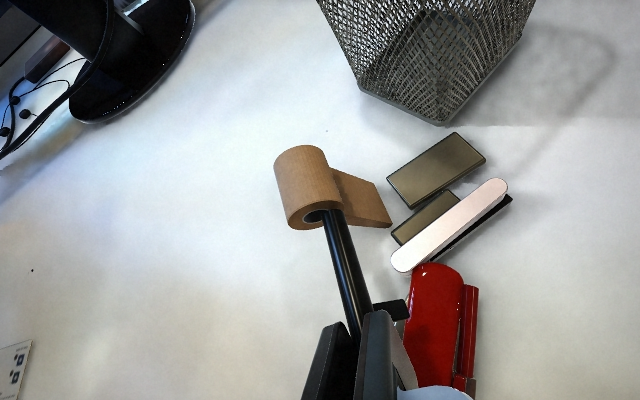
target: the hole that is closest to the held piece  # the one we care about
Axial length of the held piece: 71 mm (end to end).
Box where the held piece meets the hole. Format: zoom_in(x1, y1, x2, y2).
zoom_in(250, 150, 400, 300)
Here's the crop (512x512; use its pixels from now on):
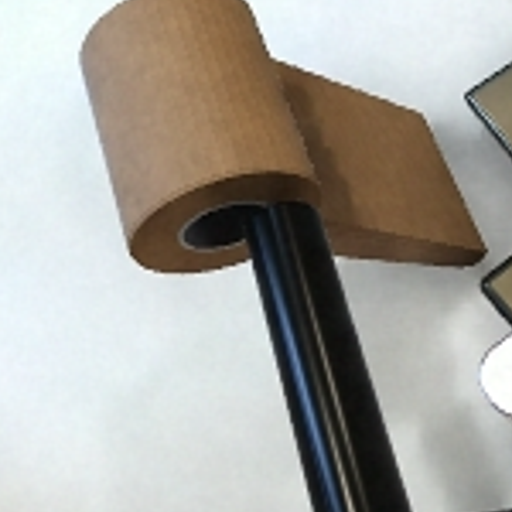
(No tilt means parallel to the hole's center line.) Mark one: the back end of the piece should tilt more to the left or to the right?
right
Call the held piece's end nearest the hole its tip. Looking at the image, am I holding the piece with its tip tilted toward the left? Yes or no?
No
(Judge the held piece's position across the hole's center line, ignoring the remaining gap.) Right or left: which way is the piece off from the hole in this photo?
It's off to the right.
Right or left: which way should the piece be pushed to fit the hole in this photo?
It should be pushed to the left.
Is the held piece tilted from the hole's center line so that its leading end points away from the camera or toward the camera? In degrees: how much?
Away, 5 degrees
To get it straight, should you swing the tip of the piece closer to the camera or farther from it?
closer
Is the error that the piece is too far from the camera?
No
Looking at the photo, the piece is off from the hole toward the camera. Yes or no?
Yes
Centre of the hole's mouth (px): [227, 226]
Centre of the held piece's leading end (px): [281, 220]
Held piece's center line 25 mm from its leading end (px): [340, 436]
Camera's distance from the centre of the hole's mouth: 10.8 cm
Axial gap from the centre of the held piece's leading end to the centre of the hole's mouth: 3 mm
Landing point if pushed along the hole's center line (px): [273, 197]
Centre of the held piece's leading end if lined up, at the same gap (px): [234, 249]
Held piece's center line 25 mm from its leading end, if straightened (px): [358, 436]
